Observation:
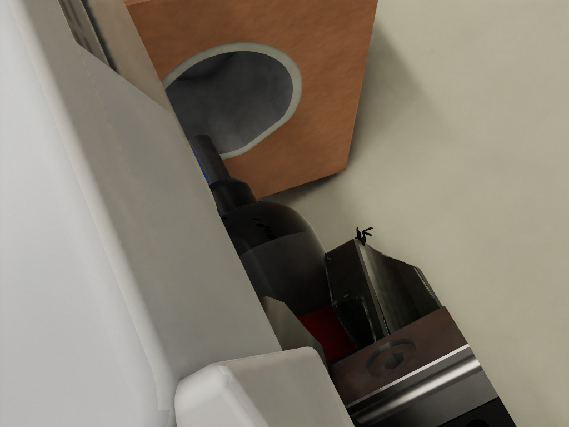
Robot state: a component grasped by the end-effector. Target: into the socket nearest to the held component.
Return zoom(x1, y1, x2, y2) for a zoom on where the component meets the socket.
zoom(0, 0, 350, 350)
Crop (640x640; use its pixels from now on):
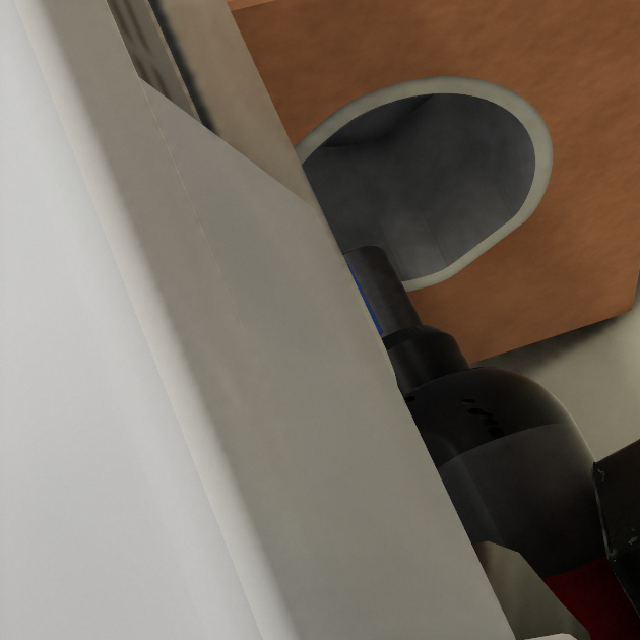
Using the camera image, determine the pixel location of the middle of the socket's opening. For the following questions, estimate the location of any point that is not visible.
(414, 197)
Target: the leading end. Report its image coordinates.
(351, 265)
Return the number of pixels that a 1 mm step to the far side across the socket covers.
4.7
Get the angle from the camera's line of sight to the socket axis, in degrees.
50.5°
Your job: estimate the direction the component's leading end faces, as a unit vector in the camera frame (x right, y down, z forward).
[-0.45, -0.85, 0.26]
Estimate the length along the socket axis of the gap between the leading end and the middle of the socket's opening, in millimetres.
2.5 mm
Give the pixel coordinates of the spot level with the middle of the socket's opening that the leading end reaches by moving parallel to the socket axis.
(346, 252)
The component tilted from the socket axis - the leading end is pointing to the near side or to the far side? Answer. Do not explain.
Near side
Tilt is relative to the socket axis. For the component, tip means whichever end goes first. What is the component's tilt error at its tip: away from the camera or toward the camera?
The tip is off by 12.5° toward the camera.
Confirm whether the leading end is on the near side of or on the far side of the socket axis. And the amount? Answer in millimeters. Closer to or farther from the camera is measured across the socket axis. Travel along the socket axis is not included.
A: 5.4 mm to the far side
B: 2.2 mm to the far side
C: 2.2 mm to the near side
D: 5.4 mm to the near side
A
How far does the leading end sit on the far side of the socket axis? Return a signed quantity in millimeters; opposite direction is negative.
5.4
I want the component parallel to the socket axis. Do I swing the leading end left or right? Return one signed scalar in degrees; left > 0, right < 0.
-3.6
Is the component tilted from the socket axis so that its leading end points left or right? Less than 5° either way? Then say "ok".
ok
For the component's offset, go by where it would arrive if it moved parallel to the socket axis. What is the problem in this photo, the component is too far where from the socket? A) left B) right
A
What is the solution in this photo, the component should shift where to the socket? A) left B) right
B
